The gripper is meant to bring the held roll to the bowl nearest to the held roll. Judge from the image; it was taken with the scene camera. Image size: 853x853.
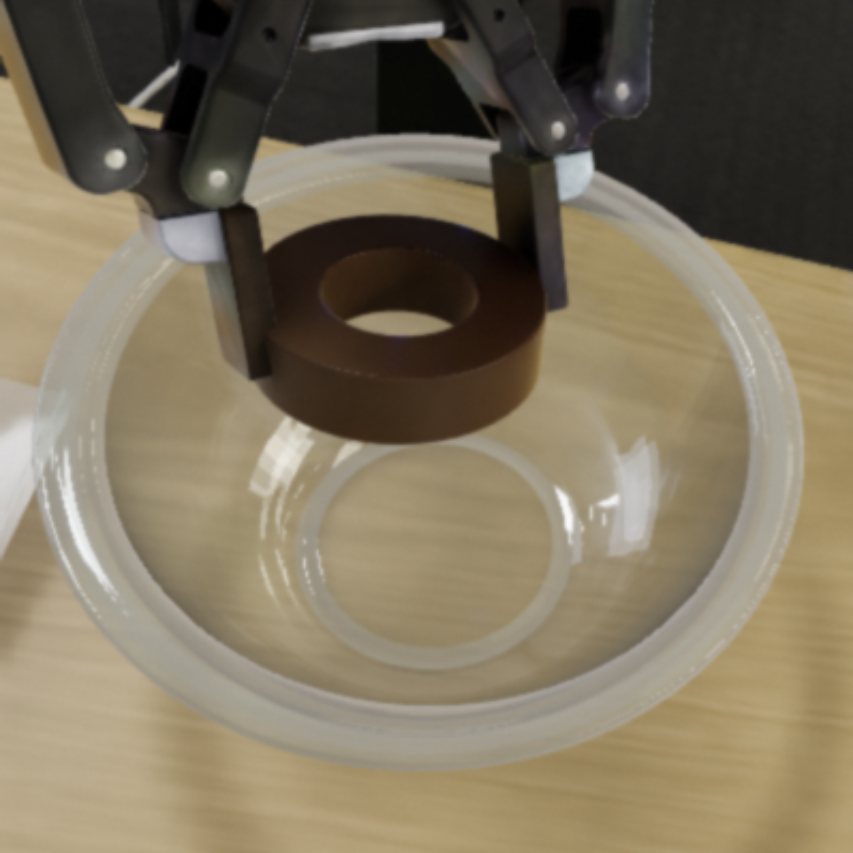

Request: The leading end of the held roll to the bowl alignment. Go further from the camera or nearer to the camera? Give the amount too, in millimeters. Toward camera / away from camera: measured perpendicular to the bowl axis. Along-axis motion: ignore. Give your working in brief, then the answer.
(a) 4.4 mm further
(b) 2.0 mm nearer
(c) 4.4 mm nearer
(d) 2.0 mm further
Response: Leading end at (399, 355), bowl at (450, 400)
Gap along the axis ≈ 11.6 mm
Pushed straight in, it lands at (398, 382)
Its miss has a component of 15.3 px further from the camera
Scale that way ≈ 3.44 px/mm
Offset = 15.3 / 3.44 = 4.4 mm
Answer: c
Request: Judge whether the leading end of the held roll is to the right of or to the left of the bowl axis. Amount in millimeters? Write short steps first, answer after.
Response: Leading end at (399, 355), bowl at (450, 400)
Gap along the axis ≈ 11.6 mm
Pushed straight in, it lands at (398, 382)
Its miss has a component of 52.8 px to the left
Scale that way ≈ 4.29 px/mm
Offset = 52.8 / 4.29 = 12.3 mm
Answer: 12.3 mm left
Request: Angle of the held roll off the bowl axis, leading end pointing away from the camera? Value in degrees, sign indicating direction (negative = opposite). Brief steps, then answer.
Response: If it were straight, the held roll would be seen about 35° from end-on
It's seen about 53° from end-on
Its top leans 53 - 35 = 18° further from the camera, so its leading end points nearer to the camera
Answer: -18
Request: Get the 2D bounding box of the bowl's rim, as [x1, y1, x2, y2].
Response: [83, 157, 768, 714]
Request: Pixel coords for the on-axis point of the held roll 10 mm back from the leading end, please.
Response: (399, 321)
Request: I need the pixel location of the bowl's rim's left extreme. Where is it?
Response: (87, 383)
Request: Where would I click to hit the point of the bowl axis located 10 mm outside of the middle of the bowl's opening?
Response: (452, 377)
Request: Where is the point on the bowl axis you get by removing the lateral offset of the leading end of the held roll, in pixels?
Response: (452, 374)
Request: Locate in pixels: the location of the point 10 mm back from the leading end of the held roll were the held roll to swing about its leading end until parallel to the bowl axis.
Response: (399, 330)
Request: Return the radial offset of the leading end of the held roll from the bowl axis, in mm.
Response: 13.1
